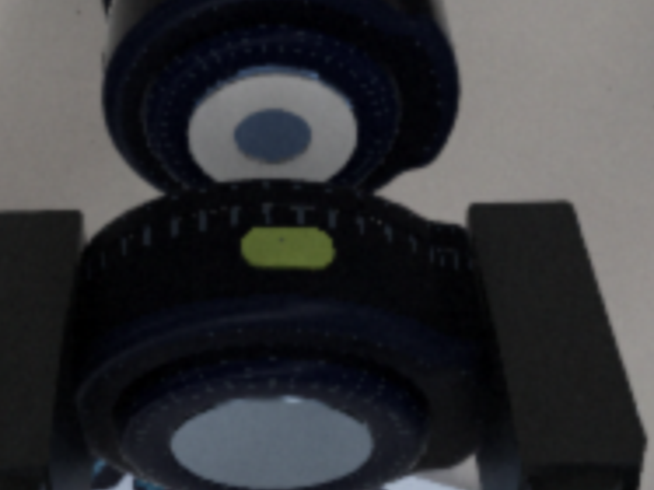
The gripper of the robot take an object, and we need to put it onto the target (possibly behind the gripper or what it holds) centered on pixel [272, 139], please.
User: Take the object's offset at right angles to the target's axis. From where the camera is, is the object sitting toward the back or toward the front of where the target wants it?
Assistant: front

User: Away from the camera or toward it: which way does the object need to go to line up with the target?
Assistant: away

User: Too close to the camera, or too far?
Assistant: Too close.

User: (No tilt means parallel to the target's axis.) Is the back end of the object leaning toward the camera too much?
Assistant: No

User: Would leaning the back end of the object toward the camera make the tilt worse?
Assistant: No

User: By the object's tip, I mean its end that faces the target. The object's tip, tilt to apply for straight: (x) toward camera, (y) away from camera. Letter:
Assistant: y
